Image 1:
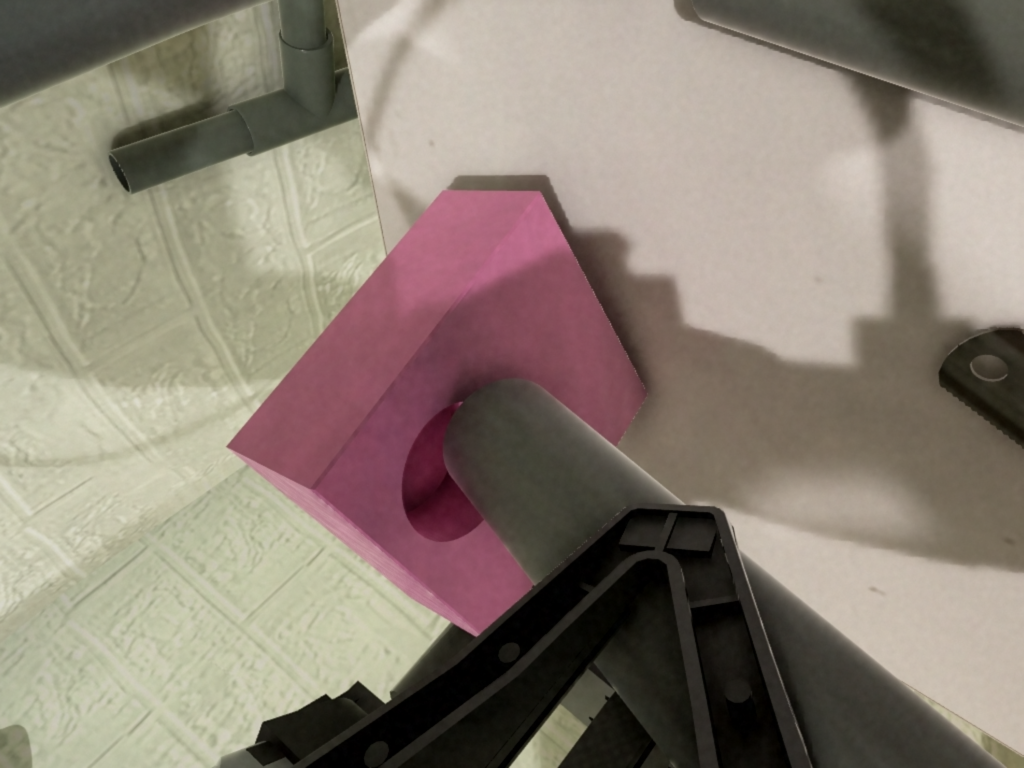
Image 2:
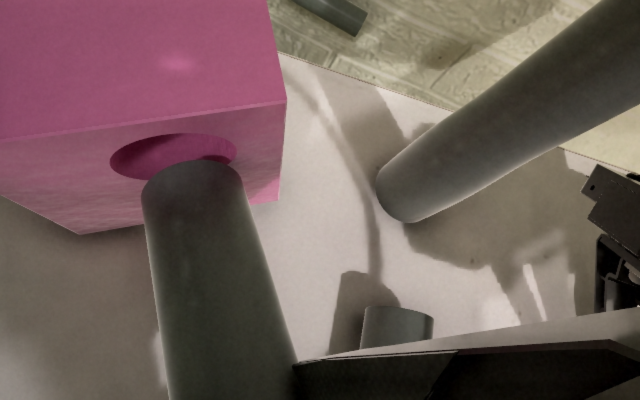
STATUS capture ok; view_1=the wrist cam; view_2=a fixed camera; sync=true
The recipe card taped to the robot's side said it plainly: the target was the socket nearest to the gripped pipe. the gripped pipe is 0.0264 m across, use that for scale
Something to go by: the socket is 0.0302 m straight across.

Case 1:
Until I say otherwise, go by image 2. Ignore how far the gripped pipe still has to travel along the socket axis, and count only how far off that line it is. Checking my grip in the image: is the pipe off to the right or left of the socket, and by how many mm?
Right, 3.1 mm
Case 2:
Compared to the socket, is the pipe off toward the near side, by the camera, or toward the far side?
Toward the far side, 9.5 mm.
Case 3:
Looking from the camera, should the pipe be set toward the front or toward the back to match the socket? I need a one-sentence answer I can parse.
It should be set toward the front.
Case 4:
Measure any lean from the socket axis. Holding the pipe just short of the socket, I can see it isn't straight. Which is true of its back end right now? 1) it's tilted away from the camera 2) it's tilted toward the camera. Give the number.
2
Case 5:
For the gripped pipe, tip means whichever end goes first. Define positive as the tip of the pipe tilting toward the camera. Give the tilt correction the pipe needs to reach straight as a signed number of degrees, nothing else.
22
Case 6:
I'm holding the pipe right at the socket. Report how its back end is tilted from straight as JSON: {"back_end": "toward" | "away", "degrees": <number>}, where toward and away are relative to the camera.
{"back_end": "toward", "degrees": 22}
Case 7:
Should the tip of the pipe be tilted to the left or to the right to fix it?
The tip should be tilted to the right.
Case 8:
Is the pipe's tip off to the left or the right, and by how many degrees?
The left, 3°
